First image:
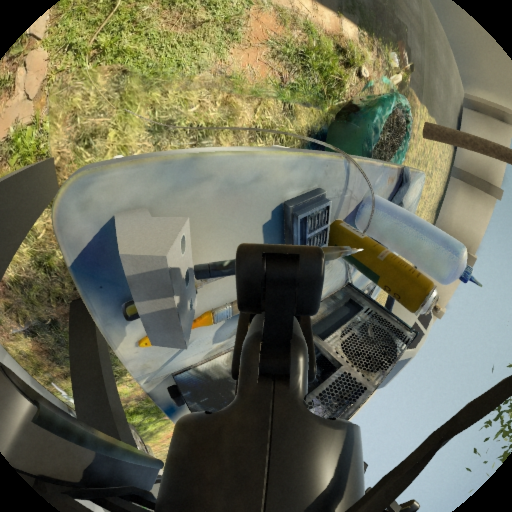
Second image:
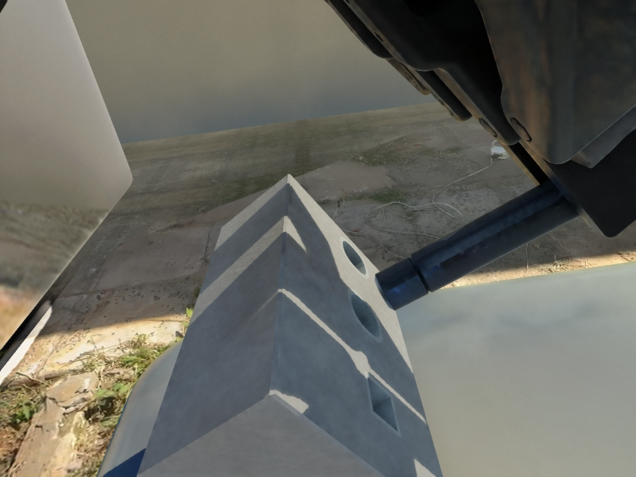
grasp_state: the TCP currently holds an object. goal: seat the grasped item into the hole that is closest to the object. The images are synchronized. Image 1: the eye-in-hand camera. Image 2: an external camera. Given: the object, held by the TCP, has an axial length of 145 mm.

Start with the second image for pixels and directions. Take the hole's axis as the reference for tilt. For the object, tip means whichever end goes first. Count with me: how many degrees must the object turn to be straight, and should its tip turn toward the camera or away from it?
10 degrees, away from the camera.
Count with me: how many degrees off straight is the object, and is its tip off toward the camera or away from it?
10 degrees, toward the camera.
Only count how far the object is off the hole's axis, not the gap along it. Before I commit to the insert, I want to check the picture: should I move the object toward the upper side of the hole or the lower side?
Move it toward the lower side in the picture.
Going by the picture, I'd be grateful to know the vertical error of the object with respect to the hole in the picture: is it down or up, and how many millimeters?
Up, 2.4 mm
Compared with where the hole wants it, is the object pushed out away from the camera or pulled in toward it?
Pushed out
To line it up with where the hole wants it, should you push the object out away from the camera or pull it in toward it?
Pull in
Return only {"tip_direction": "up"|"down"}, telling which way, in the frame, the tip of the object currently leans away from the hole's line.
{"tip_direction": "up"}
